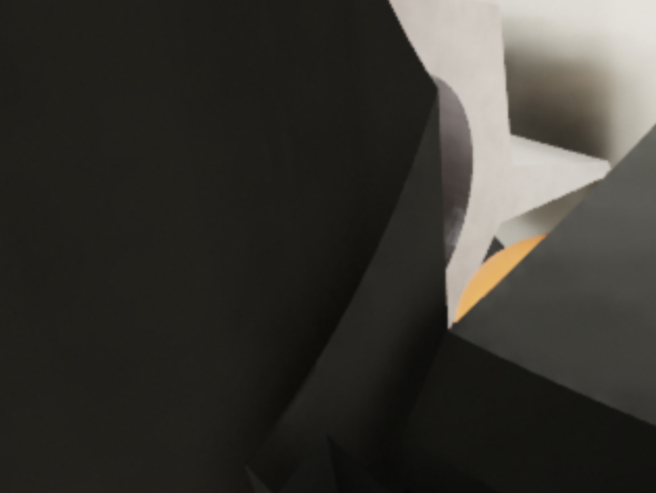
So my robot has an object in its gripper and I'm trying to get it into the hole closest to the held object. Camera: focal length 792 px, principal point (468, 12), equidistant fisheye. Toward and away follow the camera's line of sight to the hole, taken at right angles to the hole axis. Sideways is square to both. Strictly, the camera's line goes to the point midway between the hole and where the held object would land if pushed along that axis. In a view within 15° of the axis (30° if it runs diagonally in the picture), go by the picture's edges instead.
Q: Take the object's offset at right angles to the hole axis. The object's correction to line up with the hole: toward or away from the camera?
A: Toward

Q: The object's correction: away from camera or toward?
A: Toward the camera.

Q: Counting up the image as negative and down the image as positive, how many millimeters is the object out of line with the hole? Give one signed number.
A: +4.1 mm
